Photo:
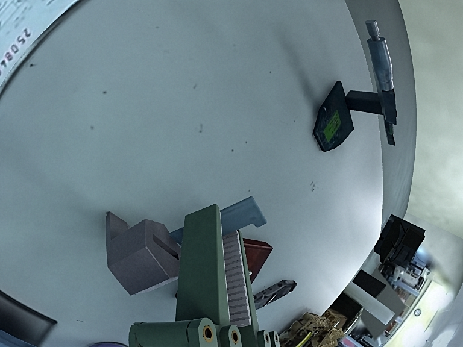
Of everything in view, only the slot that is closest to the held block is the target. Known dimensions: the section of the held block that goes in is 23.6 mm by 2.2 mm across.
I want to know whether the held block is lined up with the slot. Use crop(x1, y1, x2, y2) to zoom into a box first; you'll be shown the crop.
crop(100, 110, 290, 300)
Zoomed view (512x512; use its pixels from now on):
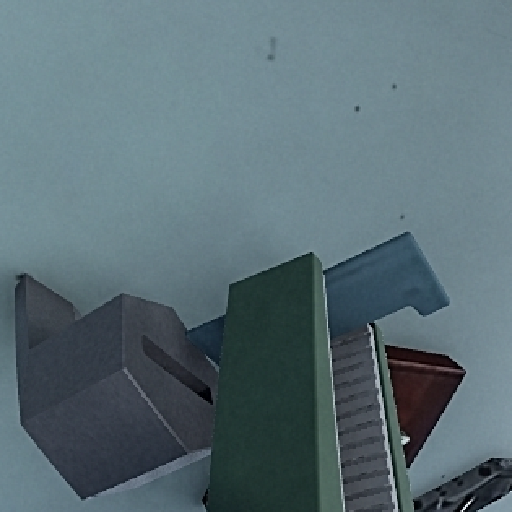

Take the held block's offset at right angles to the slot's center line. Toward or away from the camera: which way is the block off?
Away from the camera

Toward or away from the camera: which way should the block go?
Toward the camera

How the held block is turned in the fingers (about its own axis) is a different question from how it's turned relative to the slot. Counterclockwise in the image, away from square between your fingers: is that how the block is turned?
No

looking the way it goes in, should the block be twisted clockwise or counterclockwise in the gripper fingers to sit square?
counterclockwise

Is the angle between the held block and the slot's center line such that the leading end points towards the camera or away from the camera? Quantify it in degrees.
7.4° away

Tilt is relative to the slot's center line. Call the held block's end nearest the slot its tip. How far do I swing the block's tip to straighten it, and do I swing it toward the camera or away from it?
7.4°, toward the camera
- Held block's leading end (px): [208, 356]
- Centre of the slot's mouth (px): [178, 371]
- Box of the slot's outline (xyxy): [141, 332, 213, 406]
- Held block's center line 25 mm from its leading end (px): [287, 327]
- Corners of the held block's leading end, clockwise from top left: [184, 330], [231, 374], [231, 380], [183, 337]
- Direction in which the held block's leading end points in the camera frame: [-0.90, 0.41, 0.14]
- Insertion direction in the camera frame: [-0.86, 0.51, 0.00]
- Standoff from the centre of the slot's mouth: 1 mm
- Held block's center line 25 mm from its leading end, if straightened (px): [285, 314]
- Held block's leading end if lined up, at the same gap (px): [183, 369]
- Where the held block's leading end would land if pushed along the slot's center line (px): [205, 358]
